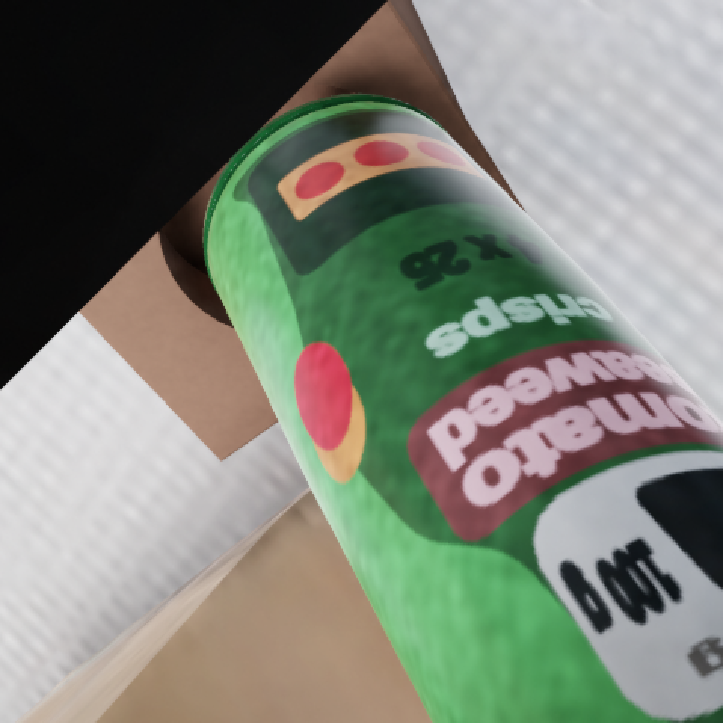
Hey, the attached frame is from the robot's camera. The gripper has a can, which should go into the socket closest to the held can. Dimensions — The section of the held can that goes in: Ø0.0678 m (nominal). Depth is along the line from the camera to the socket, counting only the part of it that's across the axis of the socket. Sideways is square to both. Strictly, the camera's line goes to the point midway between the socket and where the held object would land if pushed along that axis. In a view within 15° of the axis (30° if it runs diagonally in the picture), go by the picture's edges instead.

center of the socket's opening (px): (296,215)
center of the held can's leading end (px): (336,219)
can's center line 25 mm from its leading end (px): (372,271)
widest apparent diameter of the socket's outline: 276 px
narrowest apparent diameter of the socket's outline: 245 px
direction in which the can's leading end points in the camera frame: [-0.34, -0.50, 0.80]
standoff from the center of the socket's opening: 13.4 mm
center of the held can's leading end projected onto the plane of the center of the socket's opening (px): (325,198)
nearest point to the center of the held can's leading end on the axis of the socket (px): (307,236)
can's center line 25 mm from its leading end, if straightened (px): (360,261)
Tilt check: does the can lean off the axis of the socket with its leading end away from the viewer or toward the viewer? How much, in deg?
9 deg toward
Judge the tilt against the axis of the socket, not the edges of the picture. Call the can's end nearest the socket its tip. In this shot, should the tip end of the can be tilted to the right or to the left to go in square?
It should be tilted to the right.
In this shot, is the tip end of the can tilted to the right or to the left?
It's tilted to the left.
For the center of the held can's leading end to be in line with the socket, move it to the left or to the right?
left
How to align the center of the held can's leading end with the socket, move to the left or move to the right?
left
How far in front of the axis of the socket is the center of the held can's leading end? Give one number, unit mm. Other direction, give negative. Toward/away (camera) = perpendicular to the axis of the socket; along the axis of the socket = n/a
0.5
